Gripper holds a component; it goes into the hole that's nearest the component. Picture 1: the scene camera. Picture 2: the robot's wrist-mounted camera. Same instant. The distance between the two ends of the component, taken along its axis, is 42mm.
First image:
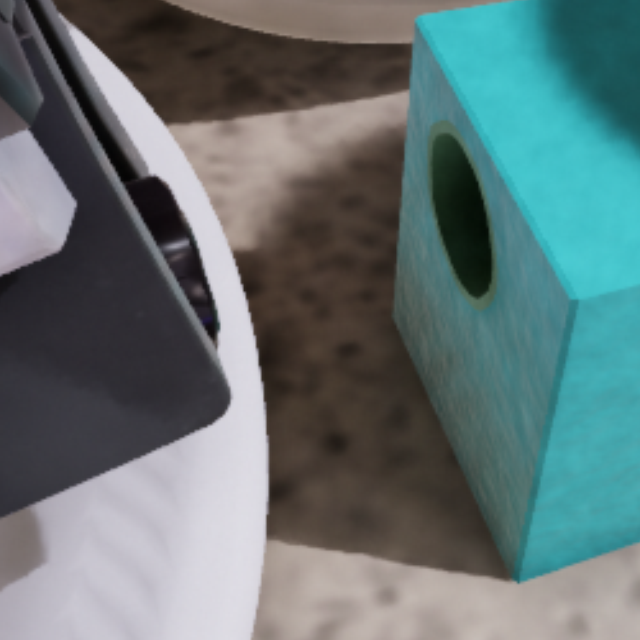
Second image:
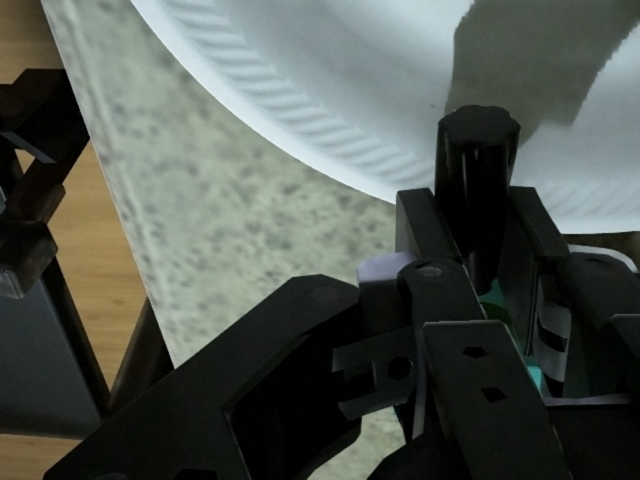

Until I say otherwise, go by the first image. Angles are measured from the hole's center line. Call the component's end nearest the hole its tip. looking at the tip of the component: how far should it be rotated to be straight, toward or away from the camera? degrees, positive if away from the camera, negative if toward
+4°
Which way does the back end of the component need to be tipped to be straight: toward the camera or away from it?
The back end needs to be tipped toward the camera.
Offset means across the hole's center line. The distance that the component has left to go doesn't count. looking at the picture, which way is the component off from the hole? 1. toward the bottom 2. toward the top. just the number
2
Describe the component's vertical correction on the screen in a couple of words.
Move it down
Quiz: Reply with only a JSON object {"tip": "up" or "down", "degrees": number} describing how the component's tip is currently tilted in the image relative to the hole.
{"tip": "up", "degrees": 3}
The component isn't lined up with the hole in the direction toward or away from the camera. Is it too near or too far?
Too near
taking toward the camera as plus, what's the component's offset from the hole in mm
+13.6 mm
